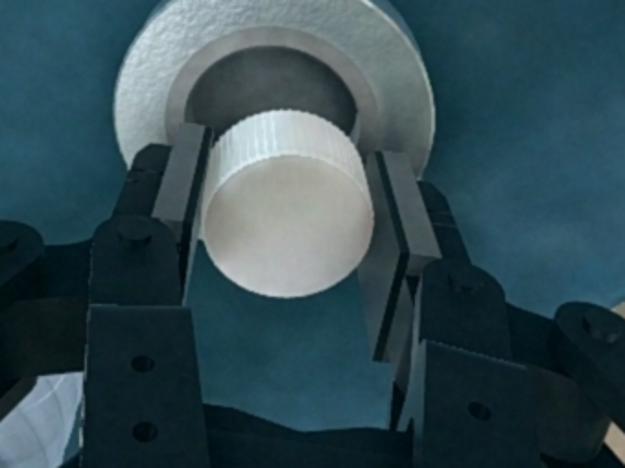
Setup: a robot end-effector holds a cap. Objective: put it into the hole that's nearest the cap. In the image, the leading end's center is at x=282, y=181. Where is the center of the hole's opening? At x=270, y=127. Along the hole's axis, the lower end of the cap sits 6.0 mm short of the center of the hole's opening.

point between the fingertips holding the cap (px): x=285, y=194
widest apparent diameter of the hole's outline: 176 px
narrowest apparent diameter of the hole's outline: 155 px
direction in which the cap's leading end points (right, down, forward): [0.00, -0.38, 0.93]
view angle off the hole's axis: 27°
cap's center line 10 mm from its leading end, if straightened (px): x=280, y=209
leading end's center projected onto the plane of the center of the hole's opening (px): x=284, y=167
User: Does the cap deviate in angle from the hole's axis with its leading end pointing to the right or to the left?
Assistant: left
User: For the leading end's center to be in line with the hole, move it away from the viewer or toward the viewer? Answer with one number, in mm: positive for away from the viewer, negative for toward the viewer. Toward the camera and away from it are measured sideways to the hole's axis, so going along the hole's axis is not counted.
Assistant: -8.9
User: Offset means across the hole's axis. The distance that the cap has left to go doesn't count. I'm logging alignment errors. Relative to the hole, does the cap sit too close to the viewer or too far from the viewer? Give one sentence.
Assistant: It sits too far from the viewer.
